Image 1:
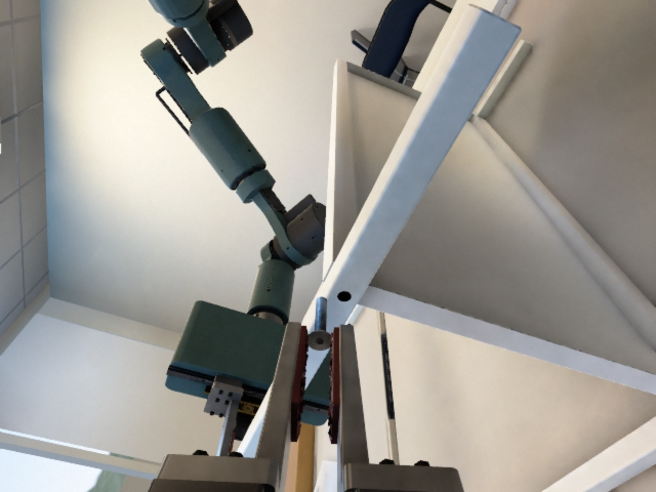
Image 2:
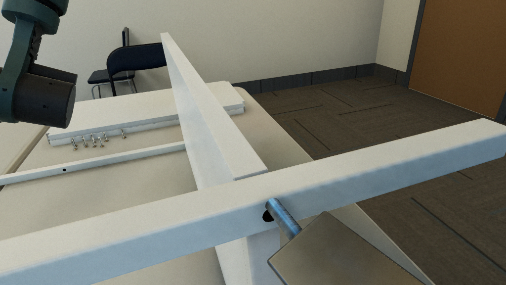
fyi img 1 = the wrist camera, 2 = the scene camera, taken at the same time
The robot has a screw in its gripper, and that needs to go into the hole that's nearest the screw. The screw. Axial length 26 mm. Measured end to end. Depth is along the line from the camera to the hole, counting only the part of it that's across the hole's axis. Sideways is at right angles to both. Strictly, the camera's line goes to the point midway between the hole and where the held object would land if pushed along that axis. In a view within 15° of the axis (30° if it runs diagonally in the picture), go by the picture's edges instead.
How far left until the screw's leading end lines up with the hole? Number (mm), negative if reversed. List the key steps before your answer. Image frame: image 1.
Leading end at (321, 300), hole at (344, 296)
Gap along the axis ≈ 5.1 mm
Pushed straight in, it lands at (322, 292)
Its miss has a component of 22.3 px left
Scale that way ≈ 2.21 px/mm
Offset = 22.3 / 2.21 = 10.1 mm
So: -10.1
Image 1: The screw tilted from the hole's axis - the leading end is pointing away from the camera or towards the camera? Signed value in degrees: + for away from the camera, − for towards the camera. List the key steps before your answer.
Leading end at (321, 300)
20 mm back along its center line: (320, 331)
If it were straight, that would be at (319, 333)
The difference has a component of 2.6 px towards the camera
At about 1.76 px/mm, that's 2.6 / 1.76 = 1.5 mm
Its rear end leans asin(1.5 / 20) = 4° that way, so its leading end points away from the camera
So: +4
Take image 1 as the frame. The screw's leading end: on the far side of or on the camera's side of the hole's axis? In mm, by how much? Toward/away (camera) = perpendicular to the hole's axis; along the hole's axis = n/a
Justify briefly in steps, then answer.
Image 1: leading end at (321, 300), hole at (344, 296)
Image 2: leading end at (271, 202), hole at (270, 214)
Let g be the gap along the axis, d the offset away from image 1's camera, and s the offset to the right in image 1
s ≈ -10.1 mm
In image 1 it looks 1.5 mm out along the axis: 0.66 g + 0.75 d + 0.03 s = 1.5
In image 2 it looks 2.0 mm across the axis (right is positive): -1.0 d + 0.01 s = 2.0
Solving: g = 5.1 mm, d = -2.1 mm
So: Camera's side, 2.1 mm
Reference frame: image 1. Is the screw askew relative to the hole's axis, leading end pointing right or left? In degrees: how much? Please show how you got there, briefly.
Leading end at (321, 300)
20 mm back along its center line: (320, 331)
If it were straight, that would be at (319, 333)
The difference has a component of 0.4 px right
At about 2.5 px/mm, that's 0.4 / 2.5 = 0.2 mm
Its rear end leans asin(0.2 / 20) = 1° that way, so its leading end points left
So: Left, 1°
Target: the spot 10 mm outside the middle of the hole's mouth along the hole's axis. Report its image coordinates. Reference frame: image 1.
(344, 311)
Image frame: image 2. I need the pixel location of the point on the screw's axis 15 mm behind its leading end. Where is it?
(295, 234)
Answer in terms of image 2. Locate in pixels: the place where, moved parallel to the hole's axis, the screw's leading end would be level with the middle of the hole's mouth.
(265, 193)
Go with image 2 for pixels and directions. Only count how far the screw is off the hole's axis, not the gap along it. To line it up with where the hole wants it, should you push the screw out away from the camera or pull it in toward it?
Push out
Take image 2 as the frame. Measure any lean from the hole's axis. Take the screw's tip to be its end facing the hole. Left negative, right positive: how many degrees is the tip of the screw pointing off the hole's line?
-4°
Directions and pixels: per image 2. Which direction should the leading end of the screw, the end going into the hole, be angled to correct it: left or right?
right
